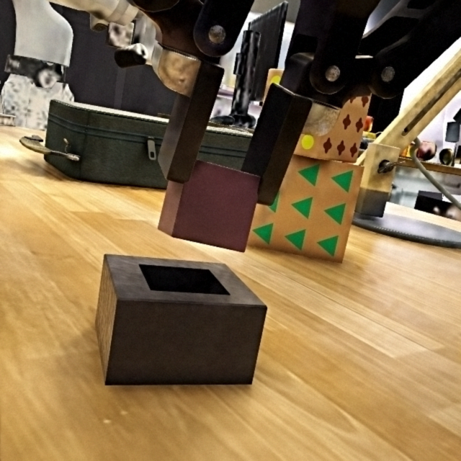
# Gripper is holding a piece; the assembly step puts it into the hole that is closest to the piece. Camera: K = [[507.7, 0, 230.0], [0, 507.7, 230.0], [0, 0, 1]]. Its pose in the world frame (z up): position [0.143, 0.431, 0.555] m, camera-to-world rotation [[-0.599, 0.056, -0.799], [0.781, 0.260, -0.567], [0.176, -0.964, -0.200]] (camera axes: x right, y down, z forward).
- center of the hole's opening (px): (182, 278)
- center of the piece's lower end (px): (199, 240)
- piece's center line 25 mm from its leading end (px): (215, 170)
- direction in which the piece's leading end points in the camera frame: [-0.23, 0.97, 0.02]
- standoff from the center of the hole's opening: 12 mm
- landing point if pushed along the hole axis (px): (193, 274)

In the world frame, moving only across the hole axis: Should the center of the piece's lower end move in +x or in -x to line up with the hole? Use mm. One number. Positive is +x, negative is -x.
7

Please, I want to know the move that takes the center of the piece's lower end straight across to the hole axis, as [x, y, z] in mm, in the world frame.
[7.1, 1.5, 0.0]

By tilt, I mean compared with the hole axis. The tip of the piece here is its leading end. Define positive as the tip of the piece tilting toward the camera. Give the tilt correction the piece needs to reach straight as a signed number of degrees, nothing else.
-10

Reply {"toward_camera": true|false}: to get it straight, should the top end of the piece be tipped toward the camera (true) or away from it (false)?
{"toward_camera": true}

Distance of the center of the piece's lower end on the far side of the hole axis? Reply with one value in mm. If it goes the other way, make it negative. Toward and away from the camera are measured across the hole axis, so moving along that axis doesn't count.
6

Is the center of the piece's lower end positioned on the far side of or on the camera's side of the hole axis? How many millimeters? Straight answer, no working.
far side, 6 mm

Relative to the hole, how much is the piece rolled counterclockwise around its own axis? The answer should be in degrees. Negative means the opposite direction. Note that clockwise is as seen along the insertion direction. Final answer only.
-1

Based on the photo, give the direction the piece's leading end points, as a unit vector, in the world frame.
[0.17, 0.06, -0.98]

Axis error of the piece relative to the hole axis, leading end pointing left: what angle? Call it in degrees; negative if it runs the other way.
4

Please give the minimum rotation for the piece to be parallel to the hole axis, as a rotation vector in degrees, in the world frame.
[-3, 10, 0]

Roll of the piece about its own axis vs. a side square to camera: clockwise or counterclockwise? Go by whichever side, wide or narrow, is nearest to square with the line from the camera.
counterclockwise

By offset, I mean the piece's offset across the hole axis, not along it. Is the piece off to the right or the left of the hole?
It's off to the right.

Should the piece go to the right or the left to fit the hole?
It should go to the left.
